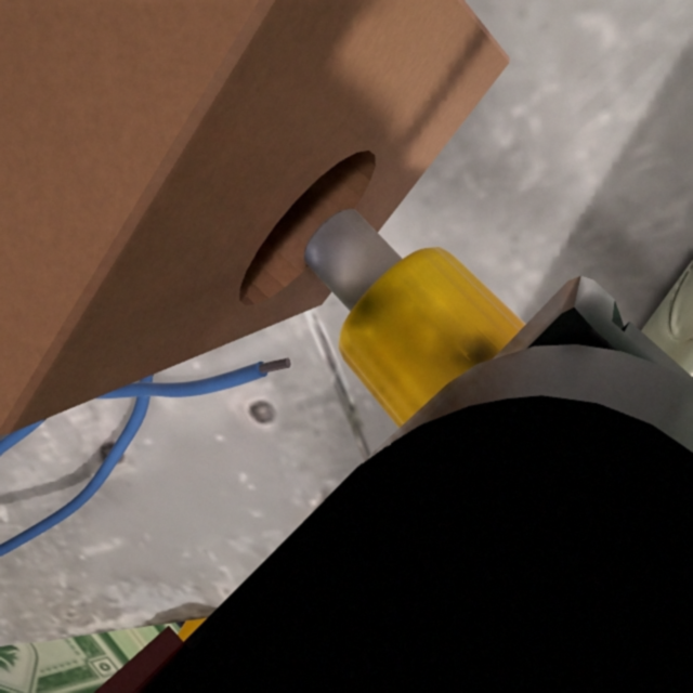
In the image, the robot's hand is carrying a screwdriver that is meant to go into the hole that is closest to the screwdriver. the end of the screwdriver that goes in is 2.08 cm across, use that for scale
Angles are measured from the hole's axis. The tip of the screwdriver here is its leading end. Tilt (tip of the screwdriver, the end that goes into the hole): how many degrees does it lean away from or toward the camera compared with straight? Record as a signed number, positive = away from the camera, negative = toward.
8°
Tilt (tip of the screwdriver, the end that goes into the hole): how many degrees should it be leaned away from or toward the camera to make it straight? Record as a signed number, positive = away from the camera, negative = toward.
-8°
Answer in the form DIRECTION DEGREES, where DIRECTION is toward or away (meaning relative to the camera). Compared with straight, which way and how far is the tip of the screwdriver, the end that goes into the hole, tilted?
away 8
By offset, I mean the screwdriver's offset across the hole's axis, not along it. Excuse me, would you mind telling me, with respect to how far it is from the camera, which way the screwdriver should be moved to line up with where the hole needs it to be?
Nearer the camera
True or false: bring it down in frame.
True
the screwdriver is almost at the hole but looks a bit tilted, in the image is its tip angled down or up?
its tip is angled up.
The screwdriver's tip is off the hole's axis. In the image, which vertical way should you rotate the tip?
Down
